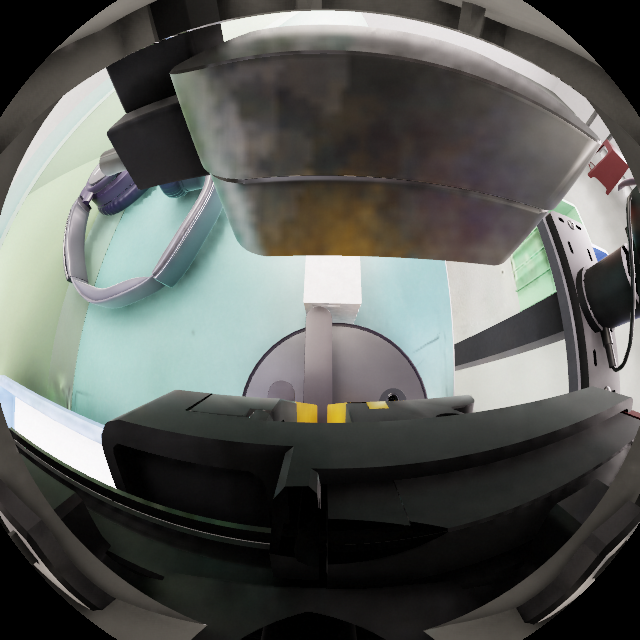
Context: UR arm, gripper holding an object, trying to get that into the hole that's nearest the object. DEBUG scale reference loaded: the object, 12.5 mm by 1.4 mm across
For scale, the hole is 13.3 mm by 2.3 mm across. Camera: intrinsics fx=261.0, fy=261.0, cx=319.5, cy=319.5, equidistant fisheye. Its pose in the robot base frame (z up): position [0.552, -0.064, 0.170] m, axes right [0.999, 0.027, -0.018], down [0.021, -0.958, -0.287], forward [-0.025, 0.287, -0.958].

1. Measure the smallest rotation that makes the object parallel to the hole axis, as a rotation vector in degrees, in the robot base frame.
[5, 0, -1]

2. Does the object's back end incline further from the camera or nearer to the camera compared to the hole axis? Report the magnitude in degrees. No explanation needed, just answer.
5° nearer

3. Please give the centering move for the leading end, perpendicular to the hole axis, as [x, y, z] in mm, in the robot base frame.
[3.4, 0.0, 0.2]

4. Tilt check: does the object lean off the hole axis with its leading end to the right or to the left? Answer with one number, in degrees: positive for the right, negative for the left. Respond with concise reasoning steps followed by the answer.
Leading end at [319, 306]
50 mm back along its center line: [317, 413]
If it were straight, that would be at [315, 413]
The difference has a component of 1.8 px to the right
At about 2.29 px/mm, that's 1.8 / 2.29 = 0.8 mm
Its back end leans asin(0.8 / 50) = 1° that way, so its leading end points to the left
Final answer: -1

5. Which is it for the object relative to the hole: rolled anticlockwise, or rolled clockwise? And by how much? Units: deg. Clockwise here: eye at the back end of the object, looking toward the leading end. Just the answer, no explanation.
3° clockwise

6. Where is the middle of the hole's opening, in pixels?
[326, 305]

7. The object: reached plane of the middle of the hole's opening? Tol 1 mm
Yes

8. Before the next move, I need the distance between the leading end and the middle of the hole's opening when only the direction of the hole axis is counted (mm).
0.6

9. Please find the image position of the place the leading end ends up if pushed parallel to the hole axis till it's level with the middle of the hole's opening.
[319, 305]

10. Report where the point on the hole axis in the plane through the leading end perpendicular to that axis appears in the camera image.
[326, 306]
